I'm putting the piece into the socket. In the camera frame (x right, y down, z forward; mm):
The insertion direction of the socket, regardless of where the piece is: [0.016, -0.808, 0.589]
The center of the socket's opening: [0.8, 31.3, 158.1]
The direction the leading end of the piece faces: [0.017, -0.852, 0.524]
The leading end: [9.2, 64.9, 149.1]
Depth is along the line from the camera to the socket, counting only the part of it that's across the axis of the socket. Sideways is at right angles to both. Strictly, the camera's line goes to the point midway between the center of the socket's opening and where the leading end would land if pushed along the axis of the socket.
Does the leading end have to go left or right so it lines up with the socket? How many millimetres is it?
Left, 8.5 mm
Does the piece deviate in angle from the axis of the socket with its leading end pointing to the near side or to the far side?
Near side
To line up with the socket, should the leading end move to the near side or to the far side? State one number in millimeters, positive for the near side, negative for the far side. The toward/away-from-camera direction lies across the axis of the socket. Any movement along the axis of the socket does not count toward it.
12.7
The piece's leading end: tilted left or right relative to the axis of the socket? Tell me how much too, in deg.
0°
